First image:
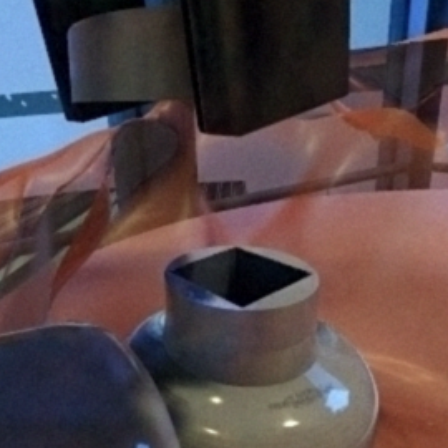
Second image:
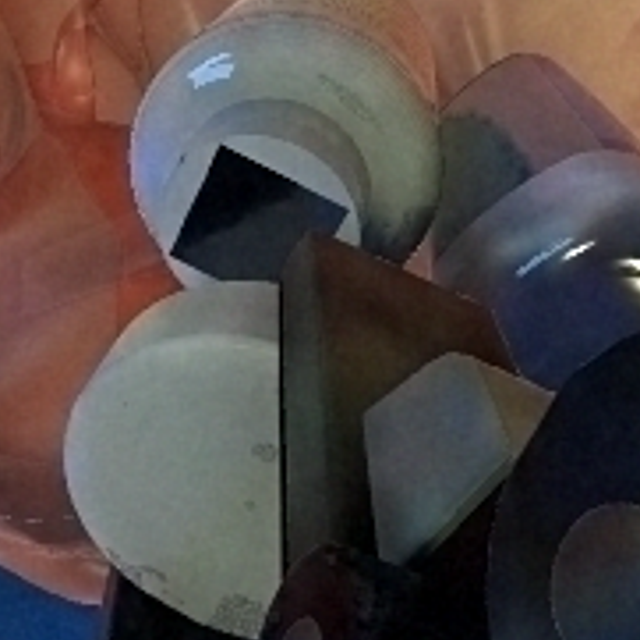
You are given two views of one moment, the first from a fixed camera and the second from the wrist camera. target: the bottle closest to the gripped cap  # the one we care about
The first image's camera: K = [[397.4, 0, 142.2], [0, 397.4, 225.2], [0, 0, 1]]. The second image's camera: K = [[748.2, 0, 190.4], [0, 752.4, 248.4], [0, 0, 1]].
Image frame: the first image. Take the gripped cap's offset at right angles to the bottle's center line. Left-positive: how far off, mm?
10 mm
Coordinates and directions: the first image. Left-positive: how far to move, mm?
-10 mm
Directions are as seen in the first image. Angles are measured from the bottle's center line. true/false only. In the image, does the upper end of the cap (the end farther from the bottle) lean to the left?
false
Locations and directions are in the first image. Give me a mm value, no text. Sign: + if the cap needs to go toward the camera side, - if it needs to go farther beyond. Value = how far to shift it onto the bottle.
-4
